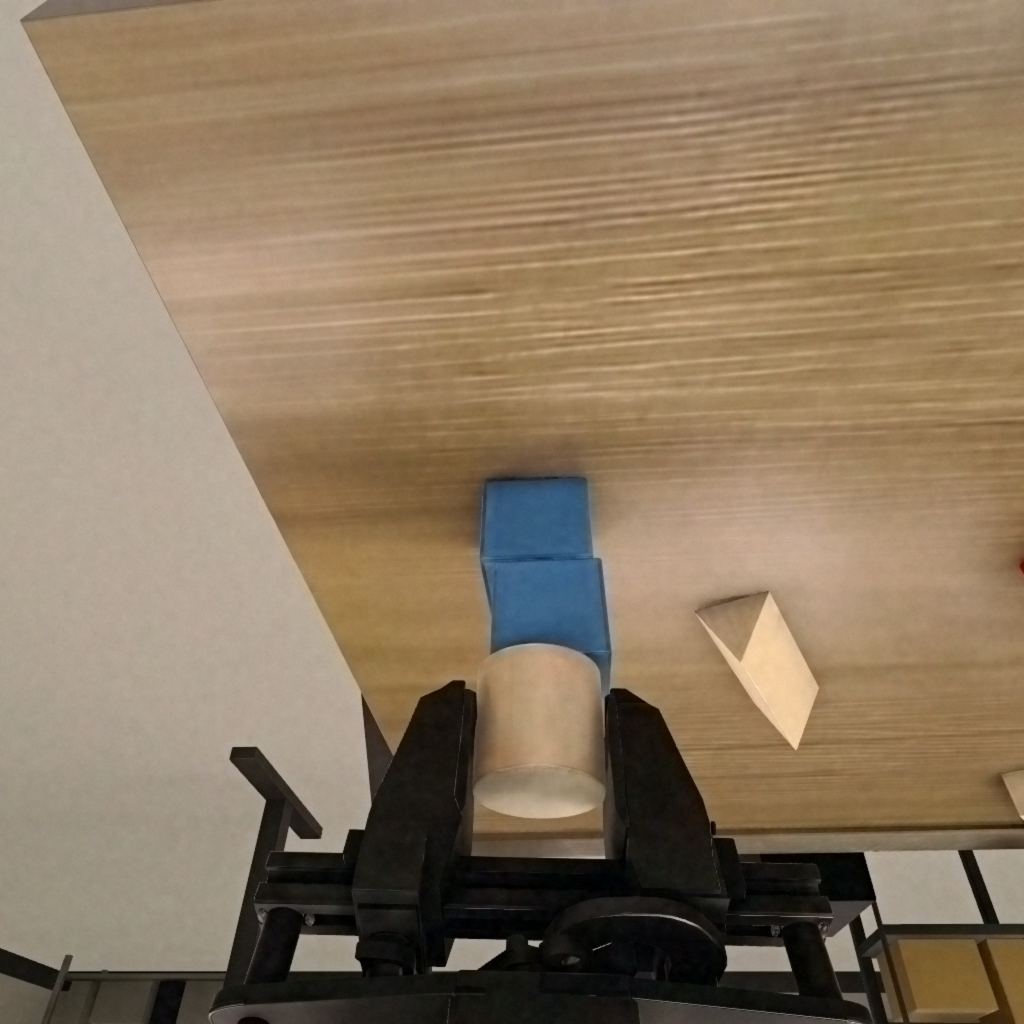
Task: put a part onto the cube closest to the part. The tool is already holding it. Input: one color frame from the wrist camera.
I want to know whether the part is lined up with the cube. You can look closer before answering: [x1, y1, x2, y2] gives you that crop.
[410, 590, 650, 830]
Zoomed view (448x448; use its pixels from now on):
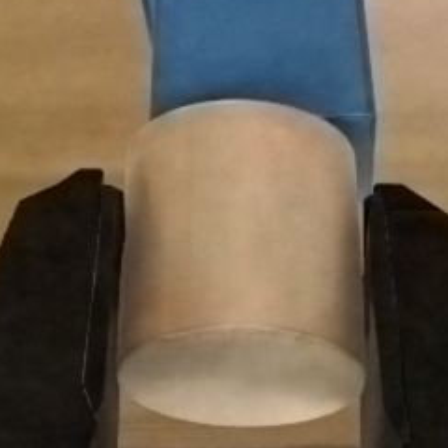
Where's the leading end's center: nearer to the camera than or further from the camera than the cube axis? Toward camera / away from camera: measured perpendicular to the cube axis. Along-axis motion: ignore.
Nearer
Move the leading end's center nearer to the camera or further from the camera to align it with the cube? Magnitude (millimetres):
Further, 6.5 mm
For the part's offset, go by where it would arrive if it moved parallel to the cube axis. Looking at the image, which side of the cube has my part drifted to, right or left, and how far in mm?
Left, 3.2 mm
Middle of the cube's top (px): (265, 174)
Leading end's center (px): (240, 158)
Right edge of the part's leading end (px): (355, 158)
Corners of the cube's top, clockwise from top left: (146, 122), (378, 116), (373, 221), (166, 226)
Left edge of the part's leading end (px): (127, 157)
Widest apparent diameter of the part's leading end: 228 px
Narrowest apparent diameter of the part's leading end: 114 px
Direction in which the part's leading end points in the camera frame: [0.03, -0.75, 0.66]
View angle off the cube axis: 61°
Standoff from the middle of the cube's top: 1.2 mm
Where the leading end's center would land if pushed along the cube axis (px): (240, 150)
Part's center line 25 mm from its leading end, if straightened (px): (242, 348)
